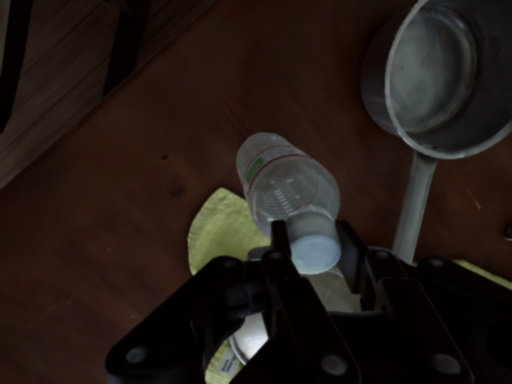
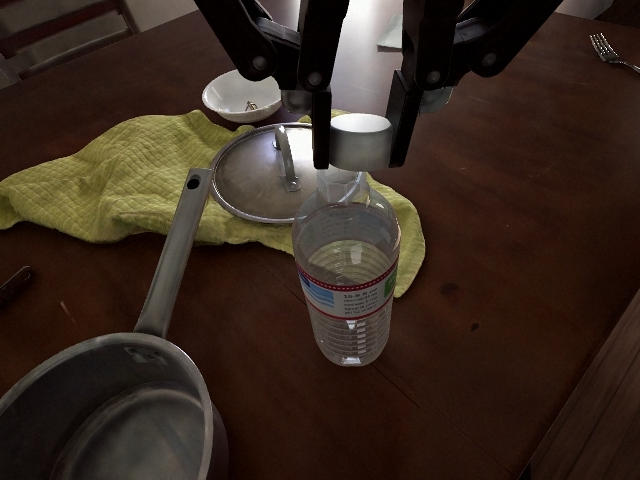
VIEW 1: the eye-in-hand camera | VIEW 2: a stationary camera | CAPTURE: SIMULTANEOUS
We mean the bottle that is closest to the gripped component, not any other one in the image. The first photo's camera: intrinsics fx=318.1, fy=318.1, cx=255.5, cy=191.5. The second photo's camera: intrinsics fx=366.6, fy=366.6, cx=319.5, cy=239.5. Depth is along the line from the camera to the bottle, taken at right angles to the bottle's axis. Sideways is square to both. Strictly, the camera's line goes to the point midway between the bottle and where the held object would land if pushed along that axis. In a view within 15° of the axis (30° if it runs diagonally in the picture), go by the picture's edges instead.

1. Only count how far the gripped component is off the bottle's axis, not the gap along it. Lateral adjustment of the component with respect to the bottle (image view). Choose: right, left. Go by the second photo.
Left

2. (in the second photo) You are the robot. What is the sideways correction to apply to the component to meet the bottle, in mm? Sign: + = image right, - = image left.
-8.2 mm

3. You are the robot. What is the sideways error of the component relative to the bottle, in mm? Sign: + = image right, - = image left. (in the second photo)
+8.2 mm

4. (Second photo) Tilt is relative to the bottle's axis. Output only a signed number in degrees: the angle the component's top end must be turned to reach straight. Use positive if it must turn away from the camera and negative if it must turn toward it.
-16

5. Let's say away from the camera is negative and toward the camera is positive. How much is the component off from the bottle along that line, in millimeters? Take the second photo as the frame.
+2.8 mm

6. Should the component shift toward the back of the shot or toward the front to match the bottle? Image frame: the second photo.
Toward the back

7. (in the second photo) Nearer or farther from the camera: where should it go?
farther

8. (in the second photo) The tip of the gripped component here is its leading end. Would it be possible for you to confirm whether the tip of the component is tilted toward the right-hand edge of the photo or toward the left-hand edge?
It is tilted toward the left-hand edge.

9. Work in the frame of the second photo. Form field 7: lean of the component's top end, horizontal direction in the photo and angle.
Right, 5°

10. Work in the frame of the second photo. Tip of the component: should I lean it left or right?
Right.
